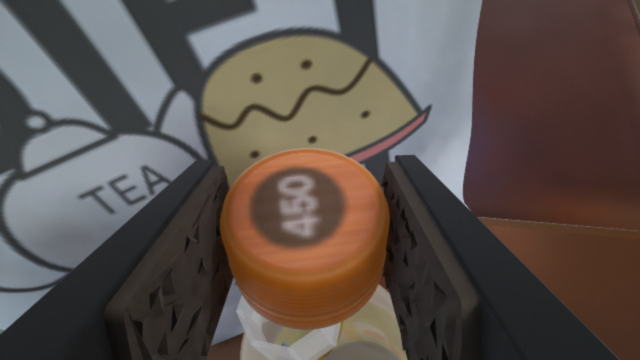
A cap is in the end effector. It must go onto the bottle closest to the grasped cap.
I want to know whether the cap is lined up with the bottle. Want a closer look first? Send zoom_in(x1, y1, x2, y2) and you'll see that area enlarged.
zoom_in(170, 0, 530, 360)
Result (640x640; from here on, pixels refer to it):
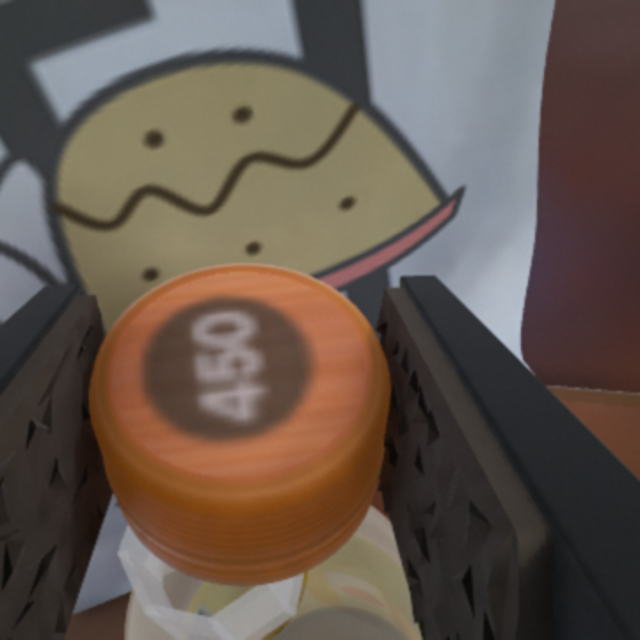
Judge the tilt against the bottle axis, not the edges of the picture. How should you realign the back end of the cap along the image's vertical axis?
Tilt it down
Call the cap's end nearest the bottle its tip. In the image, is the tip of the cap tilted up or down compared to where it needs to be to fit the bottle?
down
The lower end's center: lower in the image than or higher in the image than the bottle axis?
higher
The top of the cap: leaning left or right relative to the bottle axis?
right
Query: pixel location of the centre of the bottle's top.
(203, 533)
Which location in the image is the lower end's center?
(246, 455)
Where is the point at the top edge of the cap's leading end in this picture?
(248, 351)
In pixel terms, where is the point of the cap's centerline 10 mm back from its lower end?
(242, 410)
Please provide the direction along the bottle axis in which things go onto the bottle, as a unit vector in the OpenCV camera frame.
[0.22, 0.60, 0.77]
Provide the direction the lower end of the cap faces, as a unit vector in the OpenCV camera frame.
[0.02, 0.64, 0.76]
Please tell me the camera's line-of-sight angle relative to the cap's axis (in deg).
29
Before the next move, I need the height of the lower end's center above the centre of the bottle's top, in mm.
21.4
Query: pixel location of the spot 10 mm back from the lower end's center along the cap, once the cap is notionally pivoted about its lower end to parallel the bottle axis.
(224, 415)
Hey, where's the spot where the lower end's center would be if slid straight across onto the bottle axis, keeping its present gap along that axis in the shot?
(154, 471)
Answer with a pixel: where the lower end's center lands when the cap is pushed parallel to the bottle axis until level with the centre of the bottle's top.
(281, 521)
